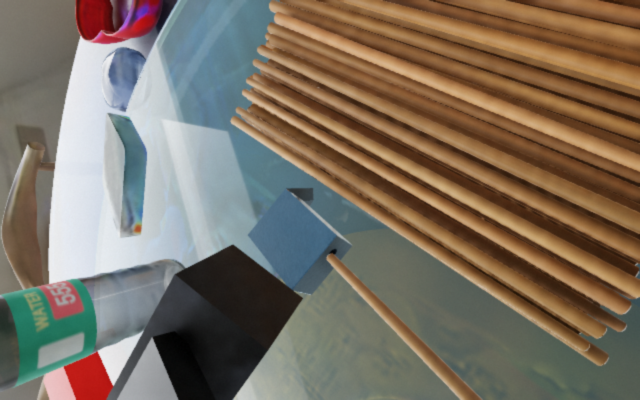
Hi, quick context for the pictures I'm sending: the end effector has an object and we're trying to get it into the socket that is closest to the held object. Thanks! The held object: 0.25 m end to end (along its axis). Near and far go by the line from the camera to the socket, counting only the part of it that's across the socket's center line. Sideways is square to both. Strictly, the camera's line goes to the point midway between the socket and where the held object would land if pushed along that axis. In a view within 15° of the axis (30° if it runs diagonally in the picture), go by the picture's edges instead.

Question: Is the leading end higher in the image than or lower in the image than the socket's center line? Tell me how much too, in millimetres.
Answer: 2.6 mm lower

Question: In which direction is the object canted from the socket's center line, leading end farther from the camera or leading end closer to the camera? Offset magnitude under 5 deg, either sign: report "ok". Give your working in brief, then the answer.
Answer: Leading end at (329,255)
50 mm back along its center line: (396,323)
If it were straight, that would be at (394,322)
The difference has a component of 2.7 px farther from the camera
At about 0.47 px/mm, that's 2.7 / 0.47 = 5.7 mm
Its back end leans asin(5.7 / 50) = 7° that way, so its leading end points closer to the camera
Answer: Closer

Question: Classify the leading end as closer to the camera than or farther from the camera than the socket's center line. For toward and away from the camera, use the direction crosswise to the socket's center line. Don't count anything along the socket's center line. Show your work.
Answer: Leading end at (329,255), socket at (332,253)
Gap along the axis ≈ 1.9 mm
Pushed straight in, it lands at (327,253)
Its miss has a component of 3.5 px closer to the camera
Scale that way ≈ 0.82 px/mm
Offset = 3.5 / 0.82 = 4.3 mm
Answer: Closer

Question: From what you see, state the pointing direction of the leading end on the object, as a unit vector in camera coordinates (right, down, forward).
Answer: [-0.64, -0.57, 0.51]

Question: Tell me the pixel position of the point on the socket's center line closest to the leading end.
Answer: (334,255)
